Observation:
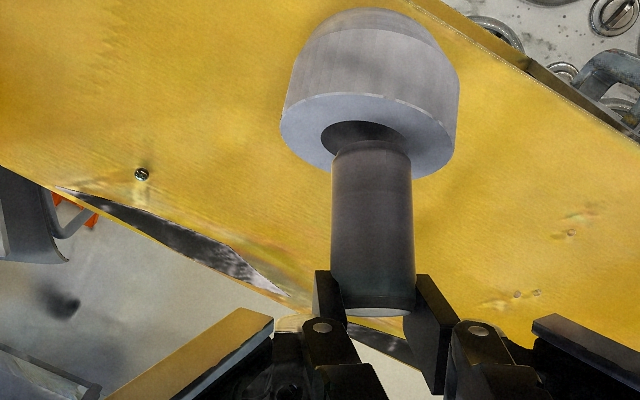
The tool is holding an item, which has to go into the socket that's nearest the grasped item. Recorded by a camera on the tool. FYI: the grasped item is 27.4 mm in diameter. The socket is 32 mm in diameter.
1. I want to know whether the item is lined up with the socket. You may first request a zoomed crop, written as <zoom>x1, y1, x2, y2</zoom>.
<zoom>200, 10, 550, 360</zoom>
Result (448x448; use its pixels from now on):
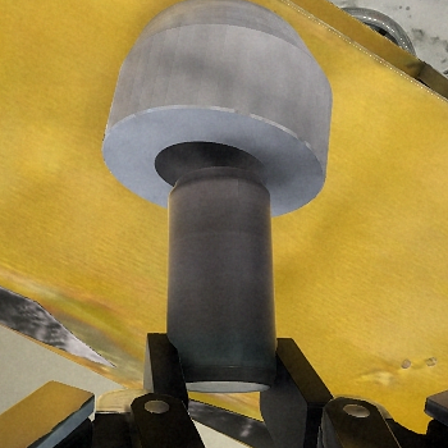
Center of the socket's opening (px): [210, 172]
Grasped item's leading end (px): [218, 185]
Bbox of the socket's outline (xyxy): [154, 141, 268, 199]
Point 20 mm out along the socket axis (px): [199, 237]
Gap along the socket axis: 5.0 mm
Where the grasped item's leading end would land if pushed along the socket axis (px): [221, 169]
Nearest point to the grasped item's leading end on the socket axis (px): [208, 188]
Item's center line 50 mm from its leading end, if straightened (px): [190, 365]

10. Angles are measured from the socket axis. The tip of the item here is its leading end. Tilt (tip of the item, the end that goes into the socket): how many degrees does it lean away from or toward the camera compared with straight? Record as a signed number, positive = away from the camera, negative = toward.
-3°

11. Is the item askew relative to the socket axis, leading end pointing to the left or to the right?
Left

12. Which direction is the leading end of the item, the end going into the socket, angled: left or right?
left

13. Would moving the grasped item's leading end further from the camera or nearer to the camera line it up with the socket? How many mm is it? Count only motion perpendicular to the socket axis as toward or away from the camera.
Further, 2.5 mm

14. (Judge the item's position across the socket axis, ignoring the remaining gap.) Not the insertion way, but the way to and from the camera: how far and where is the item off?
2.5 mm too close to the camera
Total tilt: 10°
